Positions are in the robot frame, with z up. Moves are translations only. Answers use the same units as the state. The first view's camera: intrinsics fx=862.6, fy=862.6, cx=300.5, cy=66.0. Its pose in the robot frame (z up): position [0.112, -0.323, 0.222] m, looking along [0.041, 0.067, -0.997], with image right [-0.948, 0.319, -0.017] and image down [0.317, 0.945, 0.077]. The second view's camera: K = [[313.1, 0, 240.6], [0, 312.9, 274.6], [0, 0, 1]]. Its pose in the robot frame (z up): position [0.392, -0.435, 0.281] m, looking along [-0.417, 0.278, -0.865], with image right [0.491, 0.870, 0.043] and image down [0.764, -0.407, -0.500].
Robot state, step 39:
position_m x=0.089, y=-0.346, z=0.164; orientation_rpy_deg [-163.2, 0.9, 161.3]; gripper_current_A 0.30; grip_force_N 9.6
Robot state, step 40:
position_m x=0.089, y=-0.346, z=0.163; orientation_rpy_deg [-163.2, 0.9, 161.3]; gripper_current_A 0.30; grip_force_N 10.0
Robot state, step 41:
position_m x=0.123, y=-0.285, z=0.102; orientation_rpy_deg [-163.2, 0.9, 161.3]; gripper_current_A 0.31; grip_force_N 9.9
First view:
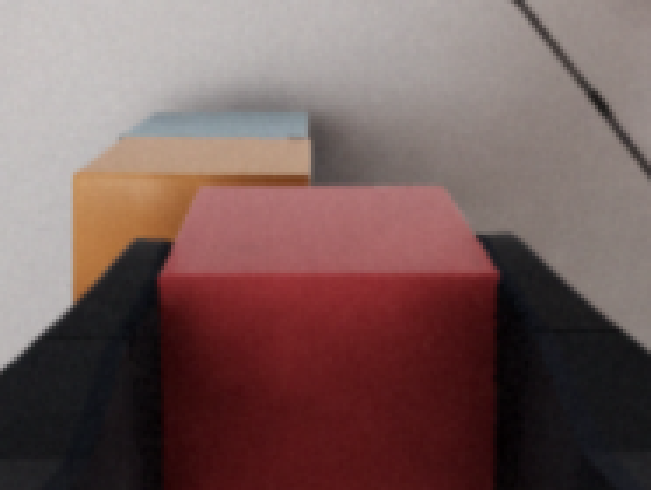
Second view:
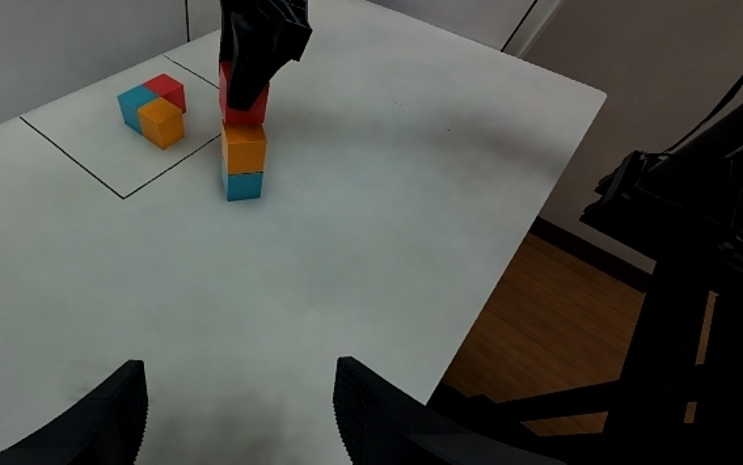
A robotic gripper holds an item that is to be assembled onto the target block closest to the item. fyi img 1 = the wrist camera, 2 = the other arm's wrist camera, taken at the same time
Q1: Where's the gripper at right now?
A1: x=0.123, y=-0.285, z=0.102
